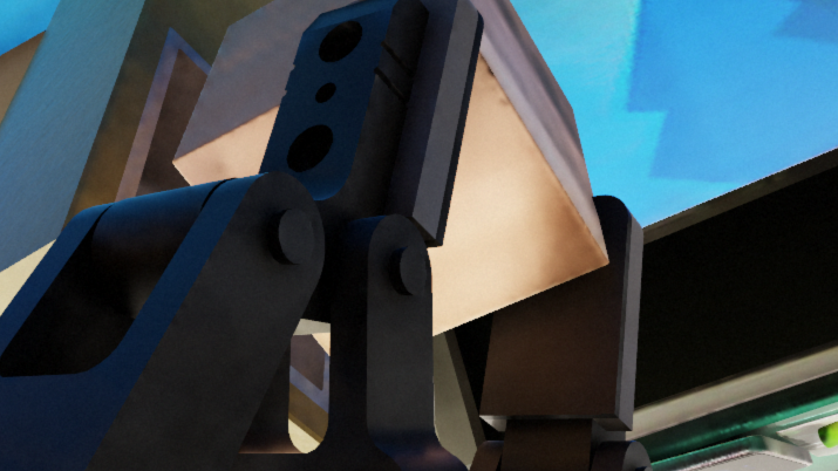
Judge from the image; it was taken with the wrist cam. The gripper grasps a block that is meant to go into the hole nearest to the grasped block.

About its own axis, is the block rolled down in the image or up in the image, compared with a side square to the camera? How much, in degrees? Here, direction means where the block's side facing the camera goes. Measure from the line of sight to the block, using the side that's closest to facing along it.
26 degrees down
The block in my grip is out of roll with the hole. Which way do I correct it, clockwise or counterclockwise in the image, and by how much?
Counterclockwise, by 8°.
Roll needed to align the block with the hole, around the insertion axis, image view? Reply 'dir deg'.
ccw 8
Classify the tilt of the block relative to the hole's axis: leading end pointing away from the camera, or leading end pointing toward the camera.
Toward
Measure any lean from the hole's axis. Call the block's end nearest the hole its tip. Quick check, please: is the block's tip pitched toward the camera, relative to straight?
Yes
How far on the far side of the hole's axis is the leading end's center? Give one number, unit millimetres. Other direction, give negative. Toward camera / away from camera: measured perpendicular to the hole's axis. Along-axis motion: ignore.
-7.1
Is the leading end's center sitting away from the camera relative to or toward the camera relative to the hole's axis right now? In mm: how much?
7.1 mm toward
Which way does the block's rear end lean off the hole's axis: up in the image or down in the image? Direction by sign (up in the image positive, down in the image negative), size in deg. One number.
-2
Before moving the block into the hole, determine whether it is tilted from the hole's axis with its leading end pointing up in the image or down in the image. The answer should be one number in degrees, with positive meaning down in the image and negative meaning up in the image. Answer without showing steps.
-2
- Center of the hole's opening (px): (248, 213)
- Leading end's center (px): (281, 189)
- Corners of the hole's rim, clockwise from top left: (179, 47), (335, 202), (322, 392), (125, 228)
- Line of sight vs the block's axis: 66 degrees
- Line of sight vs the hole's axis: 59 degrees
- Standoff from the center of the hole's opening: 12.7 mm
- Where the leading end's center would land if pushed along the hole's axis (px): (228, 218)
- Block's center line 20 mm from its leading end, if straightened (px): (371, 140)
